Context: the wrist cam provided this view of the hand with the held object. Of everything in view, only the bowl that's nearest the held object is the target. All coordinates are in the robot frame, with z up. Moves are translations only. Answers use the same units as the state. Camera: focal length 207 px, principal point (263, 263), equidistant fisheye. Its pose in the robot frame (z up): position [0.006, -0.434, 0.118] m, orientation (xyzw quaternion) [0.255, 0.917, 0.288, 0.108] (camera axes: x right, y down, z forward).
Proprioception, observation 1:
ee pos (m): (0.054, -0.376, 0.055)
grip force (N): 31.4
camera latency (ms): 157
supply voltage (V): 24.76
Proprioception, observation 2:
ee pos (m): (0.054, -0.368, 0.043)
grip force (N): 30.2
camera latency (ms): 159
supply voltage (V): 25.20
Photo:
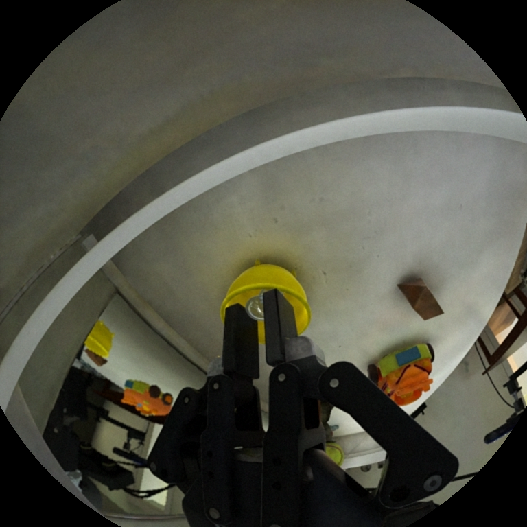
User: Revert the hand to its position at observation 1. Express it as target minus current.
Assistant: (0.000, -0.008, 0.012)

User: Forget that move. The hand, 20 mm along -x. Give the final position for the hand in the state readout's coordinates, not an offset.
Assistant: (0.034, -0.368, 0.043)

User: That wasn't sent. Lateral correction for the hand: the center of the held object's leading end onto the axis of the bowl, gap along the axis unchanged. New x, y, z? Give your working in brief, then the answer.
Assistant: Now at (0.054, -0.368, 0.043)
Move by (0.010, 0.017, 0.000)
x: 0.054 + 0.010 = 0.064
y: -0.368 + 0.017 = -0.351
z: 0.043 + 0.000 = 0.043
Answer: (0.064, -0.351, 0.043)
